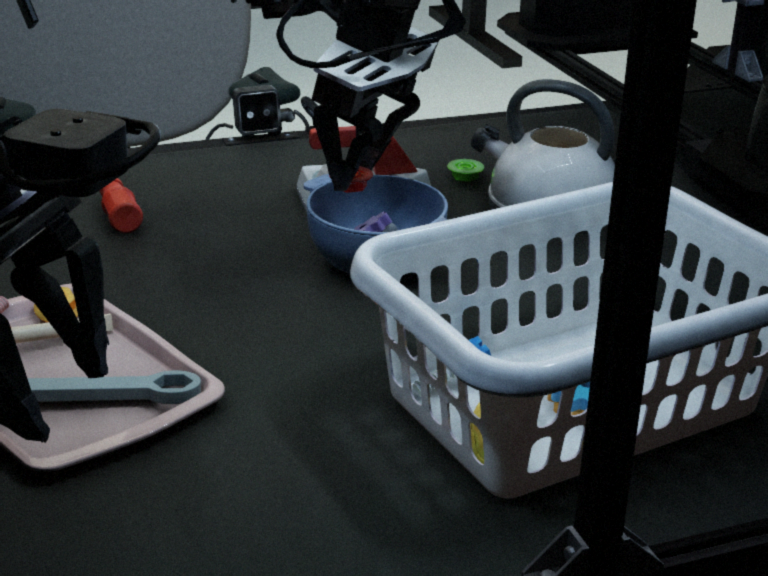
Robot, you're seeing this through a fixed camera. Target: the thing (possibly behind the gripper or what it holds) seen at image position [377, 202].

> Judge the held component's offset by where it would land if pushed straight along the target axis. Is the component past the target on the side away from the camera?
Yes
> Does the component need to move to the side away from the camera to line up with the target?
No
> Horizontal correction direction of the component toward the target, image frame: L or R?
R
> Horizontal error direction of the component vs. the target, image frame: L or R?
L
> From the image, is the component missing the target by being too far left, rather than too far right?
Yes
